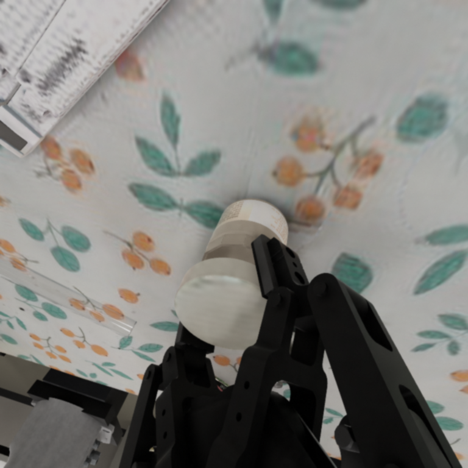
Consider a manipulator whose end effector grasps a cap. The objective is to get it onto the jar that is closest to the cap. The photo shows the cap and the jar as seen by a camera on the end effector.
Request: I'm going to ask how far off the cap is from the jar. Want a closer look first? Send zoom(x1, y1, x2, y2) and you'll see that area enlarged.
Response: zoom(140, 190, 300, 350)
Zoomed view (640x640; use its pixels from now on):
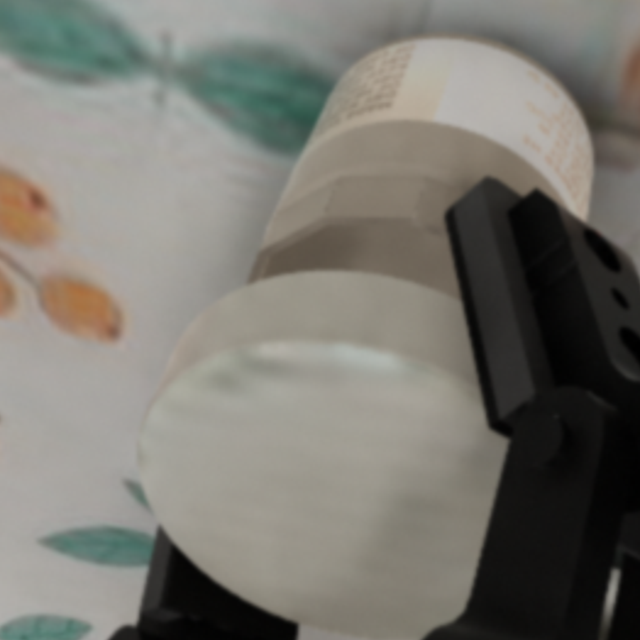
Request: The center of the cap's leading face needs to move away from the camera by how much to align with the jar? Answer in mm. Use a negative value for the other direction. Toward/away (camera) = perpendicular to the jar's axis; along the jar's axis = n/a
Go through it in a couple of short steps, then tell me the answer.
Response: Leading end at (367, 432), jar at (397, 343)
Gap along the axis ≈ 18.2 mm
Pushed straight on, it lands at (396, 334)
Its miss has a component of 8.9 px toward the camera
Scale that way ≈ 4.69 px/mm
Offset = 8.9 / 4.69 = 1.9 mm
So: 1.9
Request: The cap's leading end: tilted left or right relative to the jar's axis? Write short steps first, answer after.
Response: Leading end at (367, 432)
10 mm back along its center line: (351, 492)
If it were straight, that would be at (348, 494)
The difference has a component of 2.2 px right
At about 8.05 px/mm, that's 2.2 / 8.05 = 0.3 mm
Its rear end leans asin(0.3 / 10) = 2° that way, so its leading end points left
So: Left
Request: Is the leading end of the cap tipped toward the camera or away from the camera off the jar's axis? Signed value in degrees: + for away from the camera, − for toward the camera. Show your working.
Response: Leading end at (367, 432)
10 mm back along its center line: (351, 492)
If it were straight, that would be at (348, 494)
The difference has a component of 3.1 px toward the camera
At about 4.7 px/mm, that's 3.1 / 4.7 = 0.7 mm
Its rear end leans asin(0.7 / 10) = 4° that way, so its leading end points away from the camera
So: 4
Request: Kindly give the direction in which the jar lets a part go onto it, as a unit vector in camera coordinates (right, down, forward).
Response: [0.23, -0.60, 0.77]
